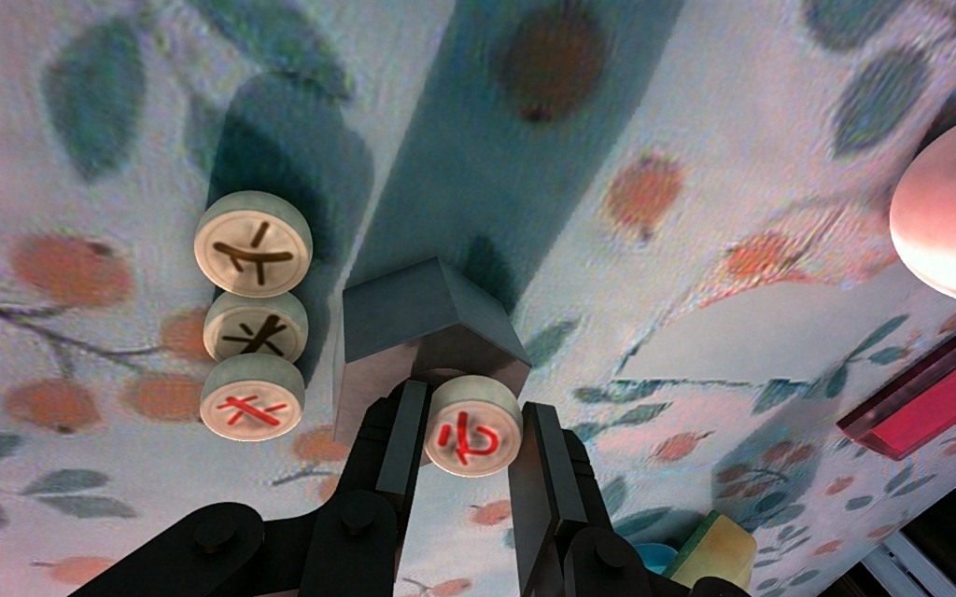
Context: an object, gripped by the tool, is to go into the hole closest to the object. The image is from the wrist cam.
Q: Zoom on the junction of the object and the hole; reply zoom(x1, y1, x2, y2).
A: zoom(320, 280, 620, 580)
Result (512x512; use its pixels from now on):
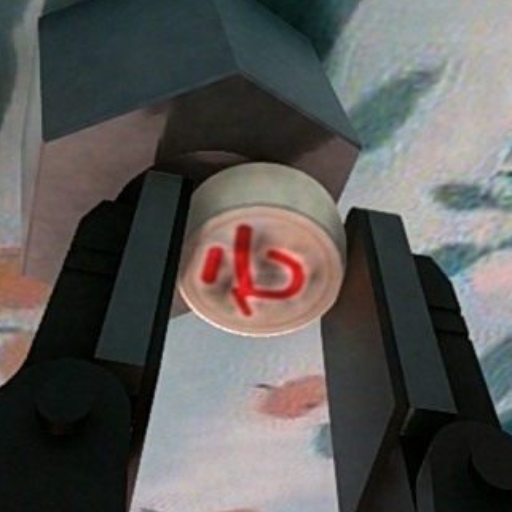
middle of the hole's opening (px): (194, 212)
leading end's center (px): (260, 228)
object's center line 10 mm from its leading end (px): (260, 272)
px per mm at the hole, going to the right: 6.5
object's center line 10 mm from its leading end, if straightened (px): (278, 282)
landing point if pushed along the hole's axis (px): (253, 203)
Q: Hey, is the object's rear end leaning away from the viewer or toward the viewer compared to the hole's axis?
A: toward
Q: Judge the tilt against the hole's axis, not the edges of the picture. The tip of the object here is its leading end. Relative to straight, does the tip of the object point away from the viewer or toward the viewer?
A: away
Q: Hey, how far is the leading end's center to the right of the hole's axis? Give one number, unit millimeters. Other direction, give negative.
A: 9.1
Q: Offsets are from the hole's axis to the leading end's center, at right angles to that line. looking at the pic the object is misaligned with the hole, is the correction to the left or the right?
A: to the left
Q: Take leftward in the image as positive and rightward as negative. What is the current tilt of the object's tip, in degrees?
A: -12°
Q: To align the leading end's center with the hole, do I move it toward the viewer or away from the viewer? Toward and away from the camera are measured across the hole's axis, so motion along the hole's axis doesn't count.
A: toward
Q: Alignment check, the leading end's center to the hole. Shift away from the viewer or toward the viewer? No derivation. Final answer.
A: toward
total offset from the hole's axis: 9.3 mm
